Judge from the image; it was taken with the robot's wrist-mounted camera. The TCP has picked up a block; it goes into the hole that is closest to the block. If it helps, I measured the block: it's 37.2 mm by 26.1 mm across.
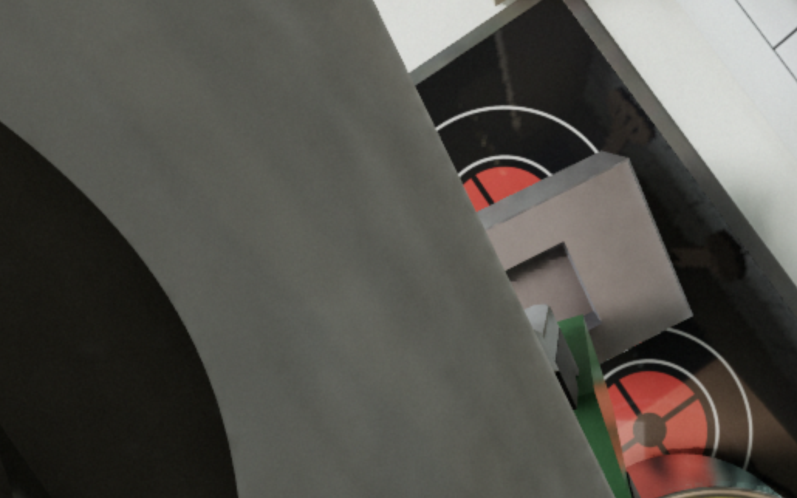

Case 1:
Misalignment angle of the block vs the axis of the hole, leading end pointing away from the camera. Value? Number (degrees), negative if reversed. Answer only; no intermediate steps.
5
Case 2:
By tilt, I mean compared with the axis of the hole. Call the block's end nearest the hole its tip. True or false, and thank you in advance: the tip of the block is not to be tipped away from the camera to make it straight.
True
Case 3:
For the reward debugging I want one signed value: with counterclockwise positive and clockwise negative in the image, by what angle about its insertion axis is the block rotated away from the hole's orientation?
-7°
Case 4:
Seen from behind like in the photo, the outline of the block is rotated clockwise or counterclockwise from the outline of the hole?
clockwise
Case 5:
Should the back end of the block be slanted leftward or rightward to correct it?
It should be slanted rightward.
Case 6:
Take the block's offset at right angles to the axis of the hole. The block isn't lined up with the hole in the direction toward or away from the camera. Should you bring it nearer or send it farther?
Nearer
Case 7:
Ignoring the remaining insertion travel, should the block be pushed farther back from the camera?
No.
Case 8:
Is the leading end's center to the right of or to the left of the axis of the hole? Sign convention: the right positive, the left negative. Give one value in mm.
-4
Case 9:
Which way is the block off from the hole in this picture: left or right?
left
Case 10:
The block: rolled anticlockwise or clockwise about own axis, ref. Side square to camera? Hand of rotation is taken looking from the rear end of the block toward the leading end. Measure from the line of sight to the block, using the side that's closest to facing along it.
anticlockwise
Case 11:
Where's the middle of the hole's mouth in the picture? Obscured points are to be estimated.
(523, 314)
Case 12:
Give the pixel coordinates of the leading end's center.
(529, 379)
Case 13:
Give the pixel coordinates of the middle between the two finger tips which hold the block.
(566, 421)
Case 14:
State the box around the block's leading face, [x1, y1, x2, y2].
[446, 314, 612, 440]
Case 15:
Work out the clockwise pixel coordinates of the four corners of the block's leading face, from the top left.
(446, 354), (582, 314), (612, 403), (479, 440)
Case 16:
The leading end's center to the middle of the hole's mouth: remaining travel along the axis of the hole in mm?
20 mm
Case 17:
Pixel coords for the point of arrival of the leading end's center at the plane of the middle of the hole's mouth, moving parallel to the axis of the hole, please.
(519, 344)
